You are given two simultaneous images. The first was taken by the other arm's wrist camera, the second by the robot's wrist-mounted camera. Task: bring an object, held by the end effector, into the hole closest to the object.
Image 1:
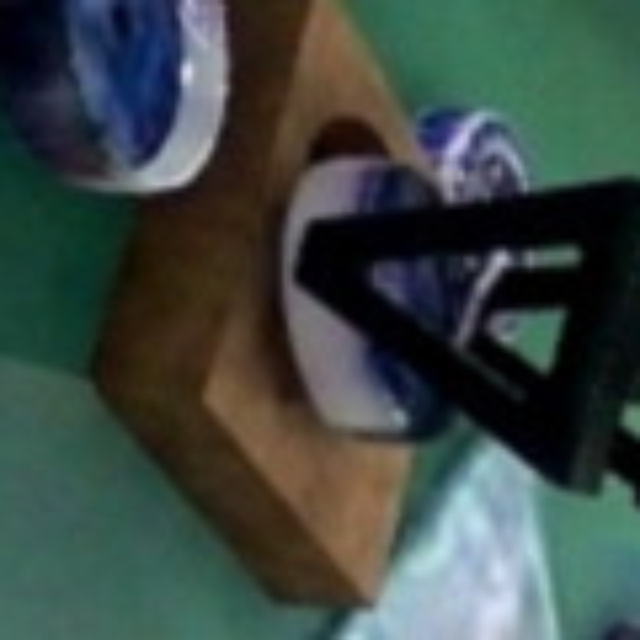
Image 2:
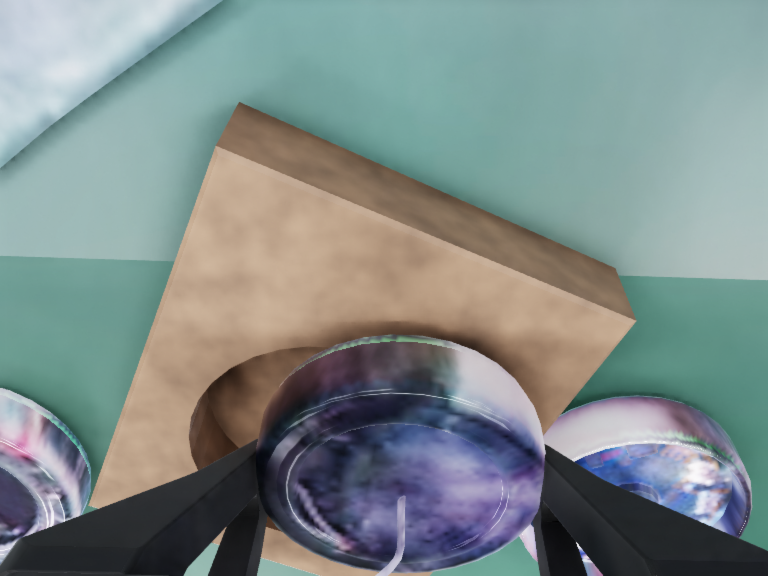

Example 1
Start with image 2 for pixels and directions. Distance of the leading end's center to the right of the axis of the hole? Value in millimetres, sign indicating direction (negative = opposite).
18

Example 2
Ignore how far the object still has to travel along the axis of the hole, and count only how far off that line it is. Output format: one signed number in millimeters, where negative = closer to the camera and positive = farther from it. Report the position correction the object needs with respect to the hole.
14

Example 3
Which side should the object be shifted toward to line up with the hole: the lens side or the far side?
the far side

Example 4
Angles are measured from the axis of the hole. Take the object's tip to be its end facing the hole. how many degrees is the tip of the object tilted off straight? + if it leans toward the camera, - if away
+3°

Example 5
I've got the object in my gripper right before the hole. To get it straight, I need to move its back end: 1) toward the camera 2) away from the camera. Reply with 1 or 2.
1
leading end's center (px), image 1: [344, 303]
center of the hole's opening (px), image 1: [357, 263]
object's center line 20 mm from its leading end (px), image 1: [436, 305]
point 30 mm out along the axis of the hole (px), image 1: [491, 273]
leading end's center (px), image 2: [400, 433]
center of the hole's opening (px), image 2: [324, 452]
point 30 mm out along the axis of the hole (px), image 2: [310, 555]
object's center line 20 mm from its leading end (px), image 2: [399, 505]
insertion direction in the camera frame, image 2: [0.03, -0.56, 0.83]
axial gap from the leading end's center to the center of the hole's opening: 5 mm
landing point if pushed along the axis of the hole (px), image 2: [400, 417]
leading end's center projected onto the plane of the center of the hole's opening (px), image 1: [320, 301]

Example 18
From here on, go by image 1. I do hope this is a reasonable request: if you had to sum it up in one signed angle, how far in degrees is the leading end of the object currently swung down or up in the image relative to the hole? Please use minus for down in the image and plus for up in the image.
-3°
